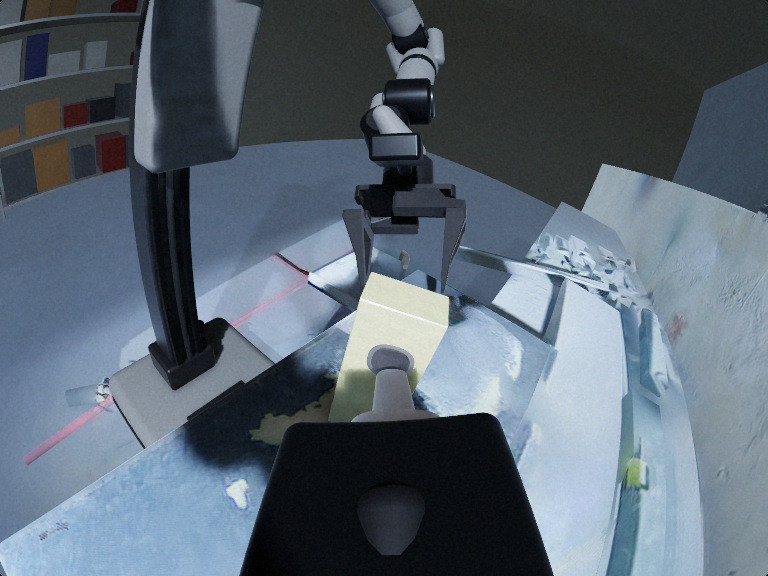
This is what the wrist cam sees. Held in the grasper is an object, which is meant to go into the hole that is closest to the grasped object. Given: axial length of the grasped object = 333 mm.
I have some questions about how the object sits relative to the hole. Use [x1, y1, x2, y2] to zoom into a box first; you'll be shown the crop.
[350, 310, 450, 410]
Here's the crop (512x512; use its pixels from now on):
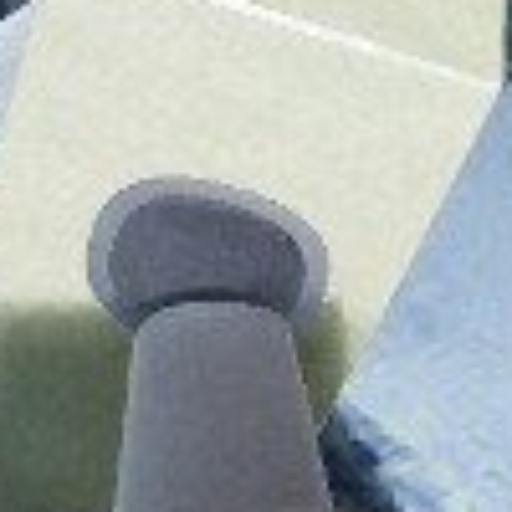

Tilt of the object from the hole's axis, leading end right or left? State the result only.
left

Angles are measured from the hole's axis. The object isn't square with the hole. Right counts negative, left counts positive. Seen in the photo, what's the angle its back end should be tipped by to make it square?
14°

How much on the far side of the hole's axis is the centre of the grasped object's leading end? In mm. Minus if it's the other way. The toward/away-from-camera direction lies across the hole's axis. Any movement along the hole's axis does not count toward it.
2.3

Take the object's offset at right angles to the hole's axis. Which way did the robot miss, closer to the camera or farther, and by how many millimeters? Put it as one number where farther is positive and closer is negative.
+2.3 mm

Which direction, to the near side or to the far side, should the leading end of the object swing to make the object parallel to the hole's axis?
far side

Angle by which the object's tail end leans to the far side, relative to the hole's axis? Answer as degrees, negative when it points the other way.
12
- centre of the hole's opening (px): (205, 270)
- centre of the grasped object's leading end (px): (211, 341)
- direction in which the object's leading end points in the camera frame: [-0.04, -0.71, 0.71]
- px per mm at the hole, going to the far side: 6.5
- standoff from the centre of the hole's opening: 7.8 mm
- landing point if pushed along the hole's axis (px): (222, 289)
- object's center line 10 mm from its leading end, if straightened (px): (195, 411)
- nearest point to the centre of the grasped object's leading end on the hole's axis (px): (193, 322)
